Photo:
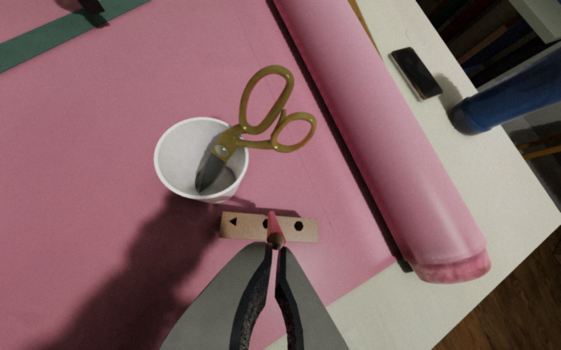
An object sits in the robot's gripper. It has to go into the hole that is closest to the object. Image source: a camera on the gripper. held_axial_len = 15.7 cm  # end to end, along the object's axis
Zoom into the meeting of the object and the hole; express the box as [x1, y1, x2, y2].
[200, 180, 300, 280]
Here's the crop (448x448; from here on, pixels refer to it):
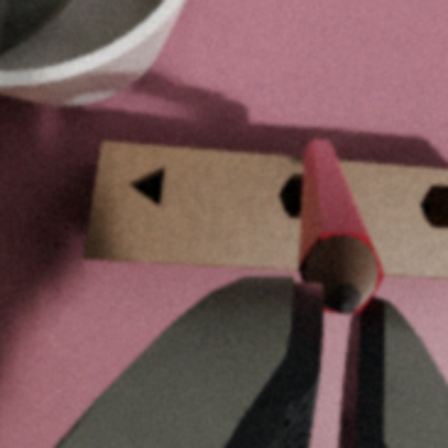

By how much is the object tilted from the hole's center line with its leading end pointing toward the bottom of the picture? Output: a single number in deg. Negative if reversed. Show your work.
Leading end at [319, 153]
50 mm back along its center line: [323, 172]
If it were straight, that would be at [360, 138]
The difference has a component of 33.8 px toward the bottom of the picture
At about 4.67 px/mm, that's 33.8 / 4.67 = 7.2 mm
Its rear end leans asin(7.2 / 50) = 8° that way, so its leading end points toward the top of the picture
=> -8

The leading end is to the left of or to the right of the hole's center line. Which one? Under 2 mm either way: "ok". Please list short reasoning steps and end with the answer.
Leading end at [319, 153], hole at [301, 196]
Gap along the axis ≈ 3.0 mm
Pushed straight in, it lands at [317, 154]
Its miss has a component of 14.9 px to the right
Scale that way ≈ 3.51 px/mm
Offset = 14.9 / 3.51 = 4.2 mm
=> right

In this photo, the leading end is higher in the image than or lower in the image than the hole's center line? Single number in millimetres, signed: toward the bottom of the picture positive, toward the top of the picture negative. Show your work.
Leading end at [319, 153], hole at [301, 196]
Gap along the axis ≈ 3.0 mm
Pushed straight in, it lands at [317, 154]
Its miss has a component of 42.4 px toward the top of the picture
Scale that way ≈ 3.66 px/mm
Offset = 42.4 / 3.66 = 11.6 mm
=> -11.6

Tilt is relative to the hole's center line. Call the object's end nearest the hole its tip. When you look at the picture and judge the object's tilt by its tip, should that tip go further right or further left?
The tip should go further left.

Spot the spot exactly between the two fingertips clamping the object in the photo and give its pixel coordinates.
[335, 276]

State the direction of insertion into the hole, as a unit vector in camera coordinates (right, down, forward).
[-0.23, 0.27, 0.93]

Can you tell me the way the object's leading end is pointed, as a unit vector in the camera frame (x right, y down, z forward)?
[-0.07, 0.14, 0.99]

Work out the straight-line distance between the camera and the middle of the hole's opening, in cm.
22.8 cm

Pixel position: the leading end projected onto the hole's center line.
[303, 196]

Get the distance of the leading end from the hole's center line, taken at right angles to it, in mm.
12.3
